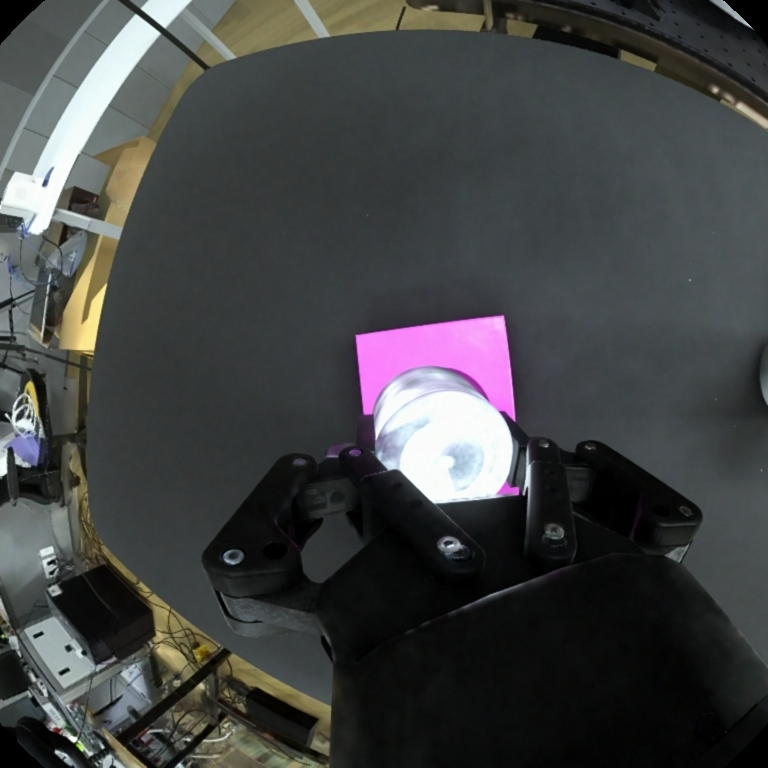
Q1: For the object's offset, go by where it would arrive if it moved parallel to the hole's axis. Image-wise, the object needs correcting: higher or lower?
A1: Lower

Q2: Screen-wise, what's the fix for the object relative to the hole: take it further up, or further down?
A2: Take it further down on the screen.

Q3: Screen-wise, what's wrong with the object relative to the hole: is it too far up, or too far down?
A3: It's too far up on the screen.

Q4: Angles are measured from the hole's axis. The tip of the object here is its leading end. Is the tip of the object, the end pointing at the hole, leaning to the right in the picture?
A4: No

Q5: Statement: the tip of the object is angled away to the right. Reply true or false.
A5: false

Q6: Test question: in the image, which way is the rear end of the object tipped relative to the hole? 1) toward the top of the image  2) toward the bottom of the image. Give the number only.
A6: 2

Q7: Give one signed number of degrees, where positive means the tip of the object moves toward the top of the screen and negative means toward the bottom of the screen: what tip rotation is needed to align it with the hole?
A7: -13

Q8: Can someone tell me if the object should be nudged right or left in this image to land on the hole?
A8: It should be nudged right.

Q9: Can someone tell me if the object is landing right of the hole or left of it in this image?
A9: It's landing left of it.

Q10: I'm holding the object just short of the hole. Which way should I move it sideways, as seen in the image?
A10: Right.
